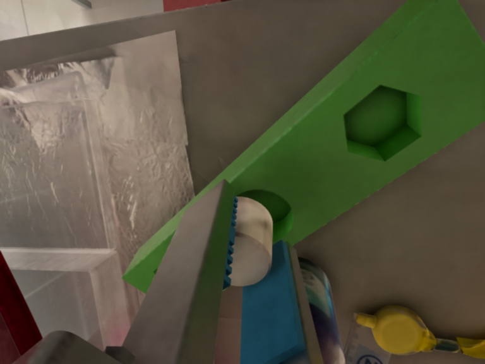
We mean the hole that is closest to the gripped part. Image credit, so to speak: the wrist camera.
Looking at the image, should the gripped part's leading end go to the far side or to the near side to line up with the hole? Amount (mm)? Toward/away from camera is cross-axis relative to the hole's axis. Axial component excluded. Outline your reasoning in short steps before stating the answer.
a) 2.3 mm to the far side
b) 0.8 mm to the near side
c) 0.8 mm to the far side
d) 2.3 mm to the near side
Leading end at (241, 222), hole at (260, 217)
Gap along the axis ≈ 8.4 mm
Pushed straight in, it lands at (243, 211)
Its miss has a component of 4.1 px to the near side
Scale that way ≈ 1.75 px/mm
Offset = 4.1 / 1.75 = 2.3 mm
=> a

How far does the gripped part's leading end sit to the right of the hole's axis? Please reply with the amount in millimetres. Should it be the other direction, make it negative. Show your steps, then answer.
Leading end at (241, 222), hole at (260, 217)
Gap along the axis ≈ 8.4 mm
Pushed straight in, it lands at (243, 211)
Its miss has a component of 17.0 px left
Scale that way ≈ 2.18 px/mm
Offset = 17.0 / 2.18 = 7.8 mm
=> -7.8

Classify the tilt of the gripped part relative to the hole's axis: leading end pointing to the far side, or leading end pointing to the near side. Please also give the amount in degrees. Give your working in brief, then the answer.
Leading end at (241, 222)
20 mm back along its center line: (235, 256)
If it were straight, that would be at (235, 256)
The difference has a component of 0.2 px to the near side
At about 1.95 px/mm, that's 0.2 / 1.95 = 0.1 mm
Its tail end leans asin(0.1 / 20) = 0° that way
=> 0°

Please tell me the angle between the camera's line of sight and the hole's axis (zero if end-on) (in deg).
37
